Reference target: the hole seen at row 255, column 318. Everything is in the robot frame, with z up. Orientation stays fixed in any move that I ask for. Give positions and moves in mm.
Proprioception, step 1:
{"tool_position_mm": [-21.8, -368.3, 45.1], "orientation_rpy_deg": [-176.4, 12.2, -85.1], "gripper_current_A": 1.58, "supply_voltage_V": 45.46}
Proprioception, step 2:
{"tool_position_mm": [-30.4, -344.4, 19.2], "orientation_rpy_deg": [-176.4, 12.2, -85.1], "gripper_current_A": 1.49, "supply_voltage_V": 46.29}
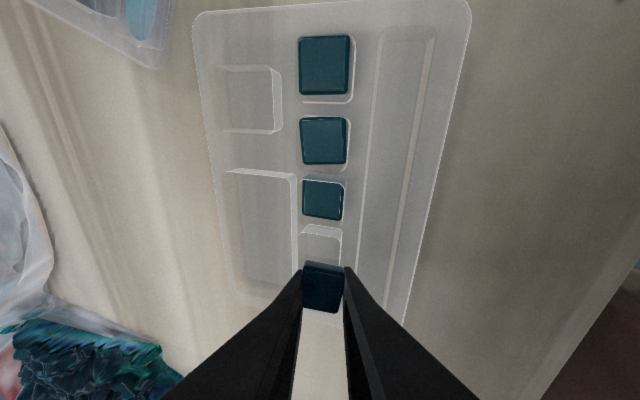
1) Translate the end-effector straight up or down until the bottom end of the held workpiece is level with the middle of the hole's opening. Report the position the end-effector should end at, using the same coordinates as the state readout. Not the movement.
[-30.4, -344.4, 11.8]

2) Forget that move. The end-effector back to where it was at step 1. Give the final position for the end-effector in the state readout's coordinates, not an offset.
[-21.8, -368.3, 45.1]
